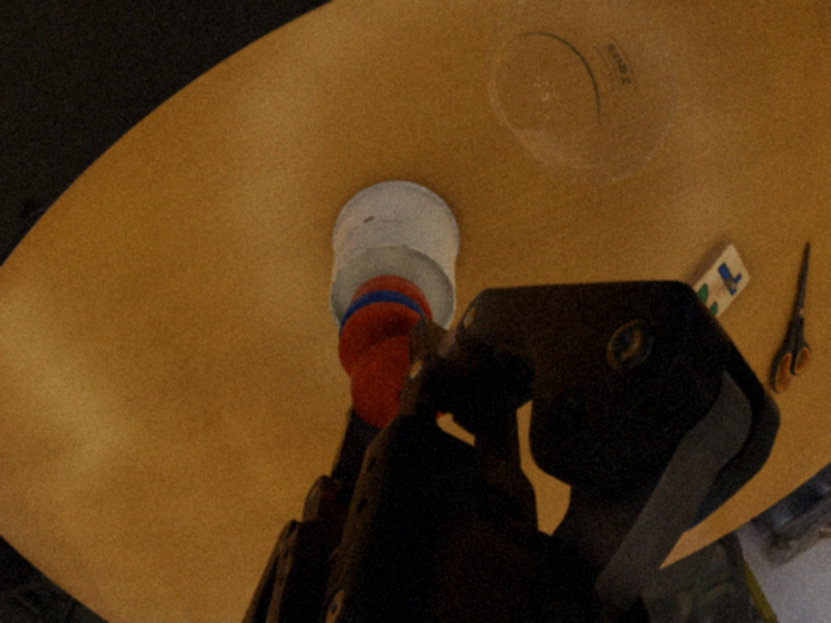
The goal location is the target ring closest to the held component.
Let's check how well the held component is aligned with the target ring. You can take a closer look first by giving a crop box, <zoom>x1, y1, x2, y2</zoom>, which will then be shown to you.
<zoom>320, 260, 530, 470</zoom>
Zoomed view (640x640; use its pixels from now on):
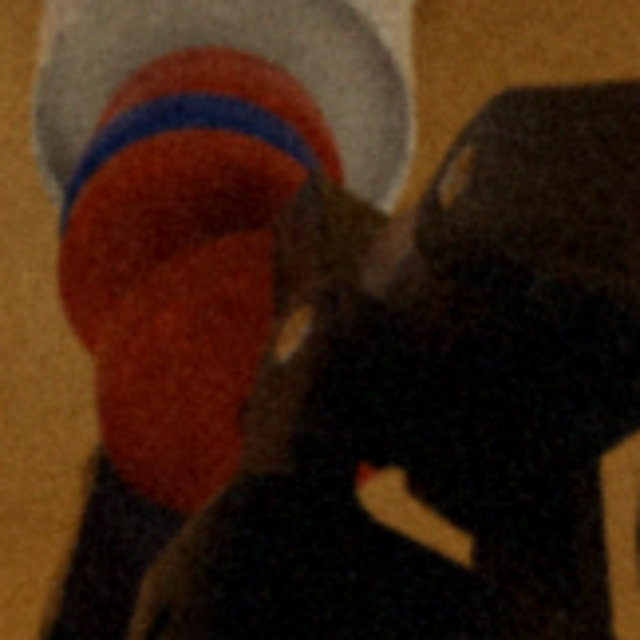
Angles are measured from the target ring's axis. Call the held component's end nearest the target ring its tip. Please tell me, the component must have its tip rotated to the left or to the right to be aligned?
To the right.
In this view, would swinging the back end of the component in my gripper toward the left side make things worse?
No
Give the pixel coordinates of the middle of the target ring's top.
[201, 290]
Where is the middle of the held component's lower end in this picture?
[251, 360]
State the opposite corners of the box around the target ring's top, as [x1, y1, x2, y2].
[58, 160, 347, 405]
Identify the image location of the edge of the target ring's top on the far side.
[199, 407]
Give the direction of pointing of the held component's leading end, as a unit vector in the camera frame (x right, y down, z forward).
[-0.23, -0.48, 0.85]
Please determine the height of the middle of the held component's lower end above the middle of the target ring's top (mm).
15.4 mm
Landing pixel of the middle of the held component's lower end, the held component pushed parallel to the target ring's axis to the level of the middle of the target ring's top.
[251, 291]
